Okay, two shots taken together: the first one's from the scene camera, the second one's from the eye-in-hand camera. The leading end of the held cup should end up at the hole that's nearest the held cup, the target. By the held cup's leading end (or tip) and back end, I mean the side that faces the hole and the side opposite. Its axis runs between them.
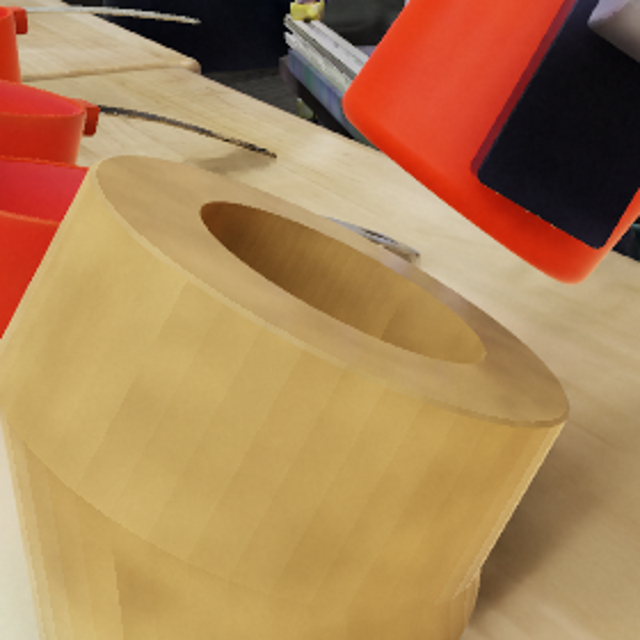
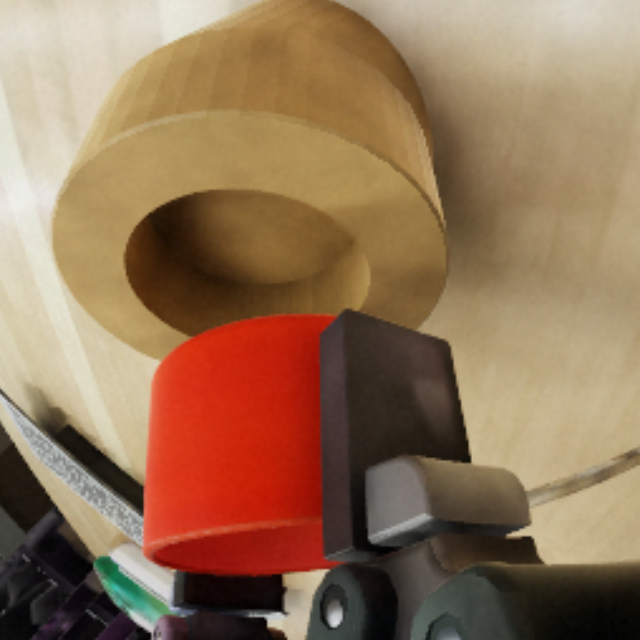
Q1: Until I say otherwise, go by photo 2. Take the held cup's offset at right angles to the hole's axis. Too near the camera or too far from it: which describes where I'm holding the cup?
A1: Too far from it.
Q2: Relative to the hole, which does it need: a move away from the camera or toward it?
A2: toward
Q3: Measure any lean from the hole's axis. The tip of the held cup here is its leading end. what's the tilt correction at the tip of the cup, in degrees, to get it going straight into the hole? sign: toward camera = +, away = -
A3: -4°
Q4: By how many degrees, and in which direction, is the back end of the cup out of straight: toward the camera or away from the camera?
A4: 4°, away from the camera
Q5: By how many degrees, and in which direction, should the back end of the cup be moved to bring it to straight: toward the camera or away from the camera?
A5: 4°, toward the camera
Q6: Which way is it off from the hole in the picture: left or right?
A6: Right
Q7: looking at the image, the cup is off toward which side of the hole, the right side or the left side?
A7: the right side
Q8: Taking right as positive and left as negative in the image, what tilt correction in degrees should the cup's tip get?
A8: 8°
